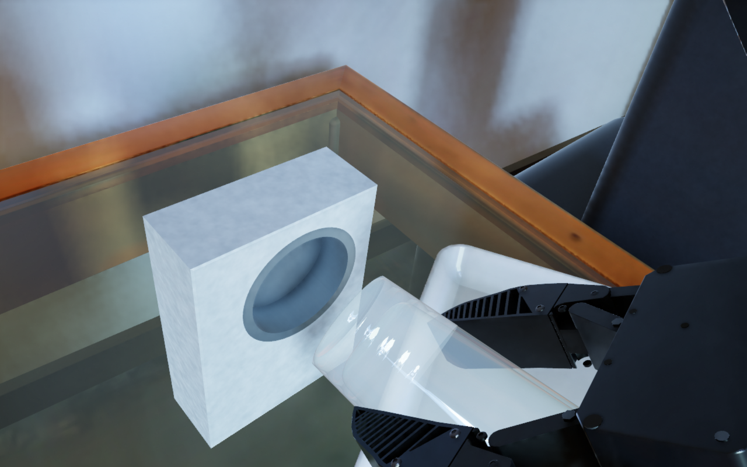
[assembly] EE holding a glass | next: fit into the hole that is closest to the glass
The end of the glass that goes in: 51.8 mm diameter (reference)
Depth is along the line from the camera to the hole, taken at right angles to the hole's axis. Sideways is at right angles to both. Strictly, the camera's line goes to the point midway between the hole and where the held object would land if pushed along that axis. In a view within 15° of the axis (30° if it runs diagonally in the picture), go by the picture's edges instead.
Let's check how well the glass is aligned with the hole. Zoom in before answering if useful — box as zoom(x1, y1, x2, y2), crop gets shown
zoom(180, 57, 590, 467)
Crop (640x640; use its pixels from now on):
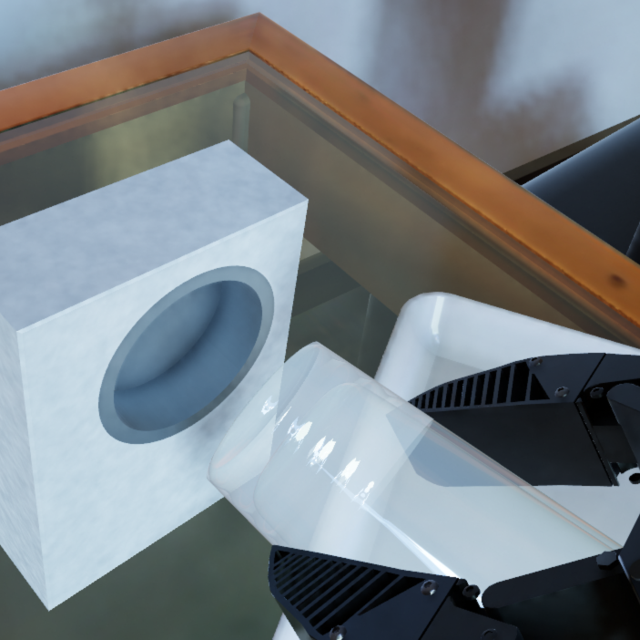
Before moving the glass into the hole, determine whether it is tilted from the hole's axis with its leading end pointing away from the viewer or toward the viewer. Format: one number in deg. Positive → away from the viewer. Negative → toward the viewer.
-17
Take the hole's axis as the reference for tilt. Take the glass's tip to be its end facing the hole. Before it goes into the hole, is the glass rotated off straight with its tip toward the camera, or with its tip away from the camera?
It's rotated with its tip toward the camera.
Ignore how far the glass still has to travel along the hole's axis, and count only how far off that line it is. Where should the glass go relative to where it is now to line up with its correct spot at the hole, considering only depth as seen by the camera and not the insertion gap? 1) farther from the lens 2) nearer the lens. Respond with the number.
2
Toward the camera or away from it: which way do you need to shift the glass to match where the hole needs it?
Toward
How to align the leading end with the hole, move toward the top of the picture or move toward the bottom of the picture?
Down
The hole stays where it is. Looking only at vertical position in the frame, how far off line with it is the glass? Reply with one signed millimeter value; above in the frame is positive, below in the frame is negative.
+3 mm
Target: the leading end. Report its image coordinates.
(262, 408)
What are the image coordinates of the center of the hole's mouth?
(191, 357)
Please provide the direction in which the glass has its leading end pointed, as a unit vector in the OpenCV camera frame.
[-0.77, -0.59, 0.23]
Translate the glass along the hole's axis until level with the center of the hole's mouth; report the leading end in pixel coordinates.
(203, 352)
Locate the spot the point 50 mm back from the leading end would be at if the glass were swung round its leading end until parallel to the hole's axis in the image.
(389, 529)
